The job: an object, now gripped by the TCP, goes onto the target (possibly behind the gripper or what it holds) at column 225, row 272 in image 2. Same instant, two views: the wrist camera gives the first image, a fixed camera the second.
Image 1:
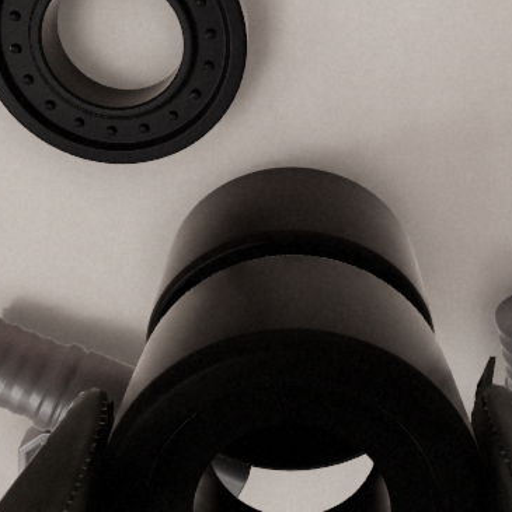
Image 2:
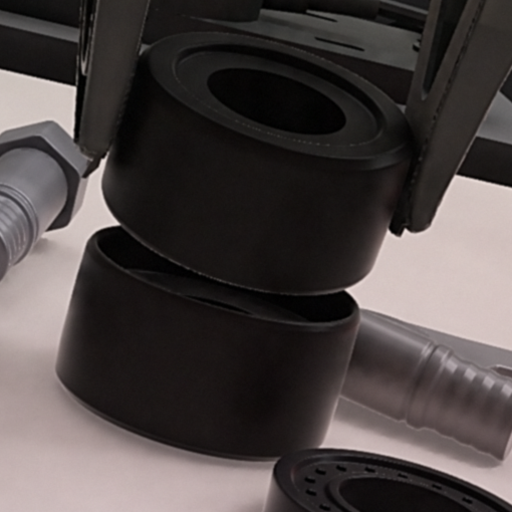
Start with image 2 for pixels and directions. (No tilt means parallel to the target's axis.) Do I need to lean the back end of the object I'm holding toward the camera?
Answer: No.

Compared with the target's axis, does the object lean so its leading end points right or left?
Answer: left

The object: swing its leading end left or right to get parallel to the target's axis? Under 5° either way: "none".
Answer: none
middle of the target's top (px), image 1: (291, 362)
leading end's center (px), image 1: (293, 401)
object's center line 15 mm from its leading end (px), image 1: (292, 473)
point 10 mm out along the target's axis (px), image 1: (290, 412)
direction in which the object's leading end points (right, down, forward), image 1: [0.00, -0.14, 0.99]
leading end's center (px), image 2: (237, 223)
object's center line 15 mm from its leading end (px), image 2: (264, 139)
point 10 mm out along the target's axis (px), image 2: (242, 212)
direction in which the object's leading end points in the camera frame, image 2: [-0.28, 0.88, 0.38]
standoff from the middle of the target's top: 8.0 mm
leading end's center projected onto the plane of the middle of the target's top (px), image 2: (223, 271)
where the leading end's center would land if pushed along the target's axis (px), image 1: (293, 361)

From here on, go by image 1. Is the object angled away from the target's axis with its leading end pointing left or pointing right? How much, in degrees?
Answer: 0.2° right

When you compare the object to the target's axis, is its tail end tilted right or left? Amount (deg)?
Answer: 0.2° left
